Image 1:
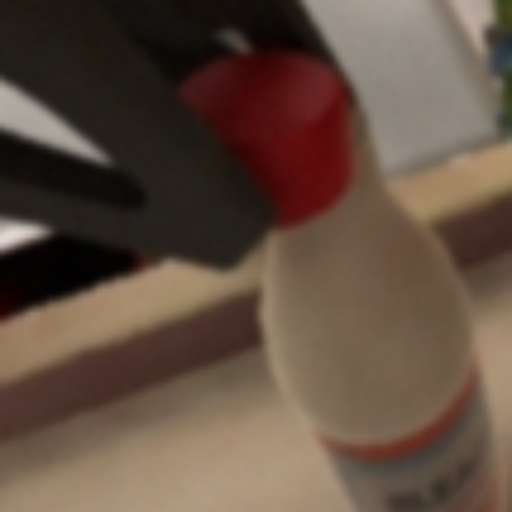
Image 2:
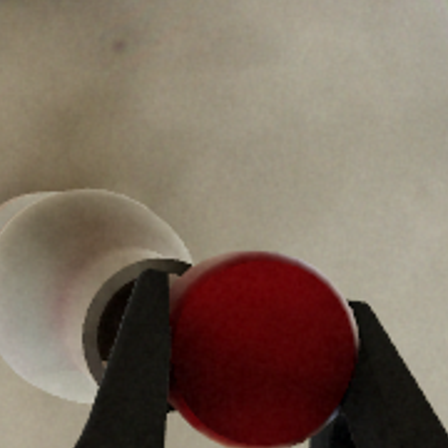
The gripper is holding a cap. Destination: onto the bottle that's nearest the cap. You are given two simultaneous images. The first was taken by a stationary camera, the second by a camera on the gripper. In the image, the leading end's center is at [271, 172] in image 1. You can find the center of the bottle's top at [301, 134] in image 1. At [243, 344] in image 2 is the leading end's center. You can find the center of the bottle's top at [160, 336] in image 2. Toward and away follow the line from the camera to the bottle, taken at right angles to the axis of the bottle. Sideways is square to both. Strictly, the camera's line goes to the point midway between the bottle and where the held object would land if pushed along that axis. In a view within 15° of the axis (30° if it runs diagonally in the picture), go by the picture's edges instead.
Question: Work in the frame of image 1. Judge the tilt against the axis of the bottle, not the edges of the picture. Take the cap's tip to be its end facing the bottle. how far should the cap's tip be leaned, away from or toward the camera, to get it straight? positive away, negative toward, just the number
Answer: +6°
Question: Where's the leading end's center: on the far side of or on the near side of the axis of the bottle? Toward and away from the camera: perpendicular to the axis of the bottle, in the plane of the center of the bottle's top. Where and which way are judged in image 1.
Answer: Near side
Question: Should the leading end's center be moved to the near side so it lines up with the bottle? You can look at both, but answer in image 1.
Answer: No
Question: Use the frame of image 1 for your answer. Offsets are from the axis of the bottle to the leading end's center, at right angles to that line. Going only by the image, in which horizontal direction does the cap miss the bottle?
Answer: Leftward
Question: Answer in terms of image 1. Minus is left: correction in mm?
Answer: 6 mm
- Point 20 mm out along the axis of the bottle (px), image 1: [267, 39]
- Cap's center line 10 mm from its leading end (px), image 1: [260, 118]
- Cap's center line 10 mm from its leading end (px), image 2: [257, 351]
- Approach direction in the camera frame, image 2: [-0.32, -0.06, 0.94]
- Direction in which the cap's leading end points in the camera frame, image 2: [-0.17, 0.01, 0.99]
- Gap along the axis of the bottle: 3 mm
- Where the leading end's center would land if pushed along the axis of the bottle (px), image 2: [235, 341]
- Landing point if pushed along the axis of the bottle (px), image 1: [277, 186]
